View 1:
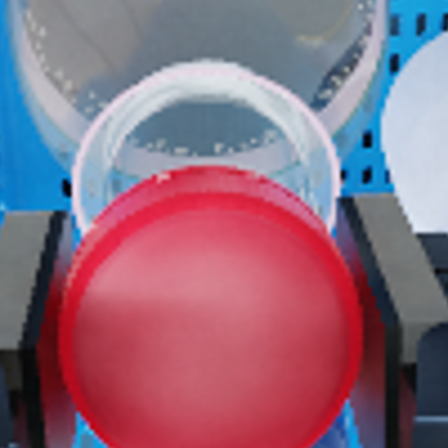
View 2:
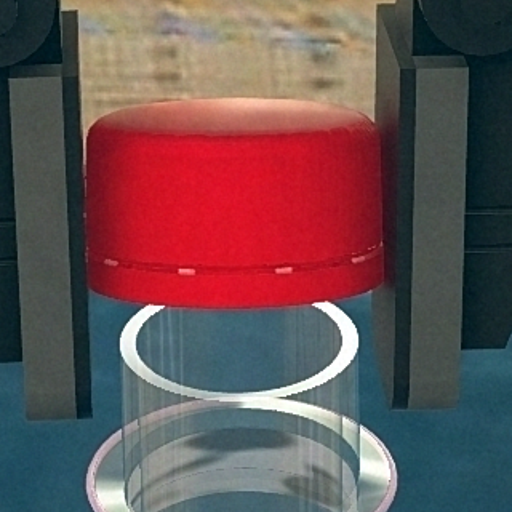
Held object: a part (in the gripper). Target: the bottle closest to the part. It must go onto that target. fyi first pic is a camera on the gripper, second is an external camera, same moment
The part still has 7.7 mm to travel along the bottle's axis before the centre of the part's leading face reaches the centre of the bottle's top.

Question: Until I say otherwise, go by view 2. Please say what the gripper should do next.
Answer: Tilt the part's tail end 18 degrees toward the viewer, pivoting on its leading end. Shift the part 1.2 mm away from the viewer. Then slide it straight on.
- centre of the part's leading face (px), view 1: (208, 304)
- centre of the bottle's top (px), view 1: (210, 259)
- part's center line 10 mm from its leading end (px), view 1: (211, 327)
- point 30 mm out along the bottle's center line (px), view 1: (216, 416)
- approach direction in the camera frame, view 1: [-0.10, -0.45, 0.89]
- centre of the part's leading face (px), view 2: (234, 280)
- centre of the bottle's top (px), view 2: (239, 340)
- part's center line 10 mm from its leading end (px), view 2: (233, 183)
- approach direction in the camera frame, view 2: [0.02, 0.90, 0.44]
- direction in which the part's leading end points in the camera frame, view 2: [0.01, 0.99, 0.14]
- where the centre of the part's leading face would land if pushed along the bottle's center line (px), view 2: (235, 346)
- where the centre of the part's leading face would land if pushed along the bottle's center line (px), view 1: (207, 268)
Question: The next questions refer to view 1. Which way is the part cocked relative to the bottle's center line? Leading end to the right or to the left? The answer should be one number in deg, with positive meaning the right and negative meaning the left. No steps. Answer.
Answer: -1
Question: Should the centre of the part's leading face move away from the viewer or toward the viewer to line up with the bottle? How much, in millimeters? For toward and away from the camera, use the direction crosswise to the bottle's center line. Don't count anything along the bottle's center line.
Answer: toward, 1.2 mm
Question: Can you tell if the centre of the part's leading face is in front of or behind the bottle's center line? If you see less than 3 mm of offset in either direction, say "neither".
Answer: neither
